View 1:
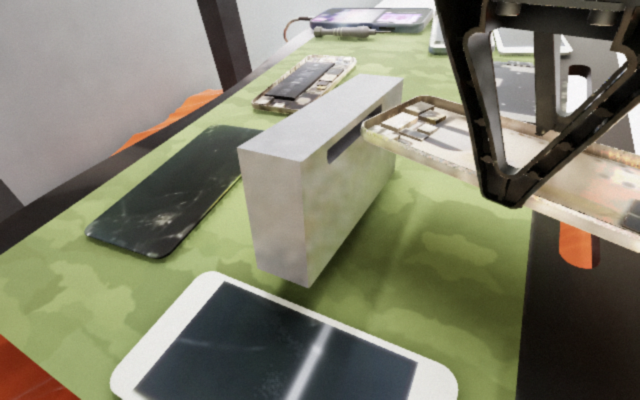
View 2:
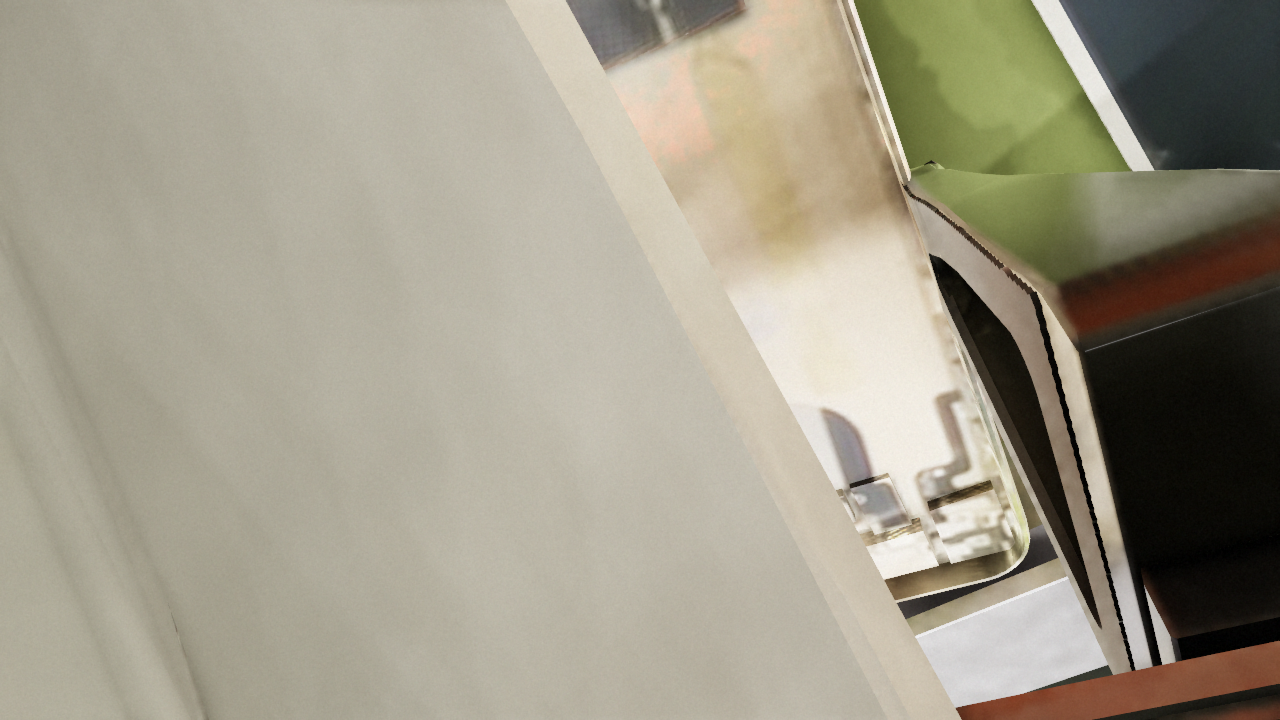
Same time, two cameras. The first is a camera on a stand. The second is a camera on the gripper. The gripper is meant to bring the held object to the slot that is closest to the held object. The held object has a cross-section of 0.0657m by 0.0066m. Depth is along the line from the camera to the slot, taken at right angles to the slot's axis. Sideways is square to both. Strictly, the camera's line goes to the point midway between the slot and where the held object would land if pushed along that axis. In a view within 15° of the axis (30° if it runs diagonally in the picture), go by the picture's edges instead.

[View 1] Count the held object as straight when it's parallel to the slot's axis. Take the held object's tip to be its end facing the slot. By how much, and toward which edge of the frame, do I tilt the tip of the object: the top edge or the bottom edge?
10° toward the bottom edge
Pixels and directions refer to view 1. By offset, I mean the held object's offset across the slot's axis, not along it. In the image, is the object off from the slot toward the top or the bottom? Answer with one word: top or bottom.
top
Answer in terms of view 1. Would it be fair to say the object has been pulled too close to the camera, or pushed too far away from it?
pushed
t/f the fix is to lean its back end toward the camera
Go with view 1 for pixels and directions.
false
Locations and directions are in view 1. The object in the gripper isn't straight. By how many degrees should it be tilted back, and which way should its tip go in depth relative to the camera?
12°, tip toward the camera
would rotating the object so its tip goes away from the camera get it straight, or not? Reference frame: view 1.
no
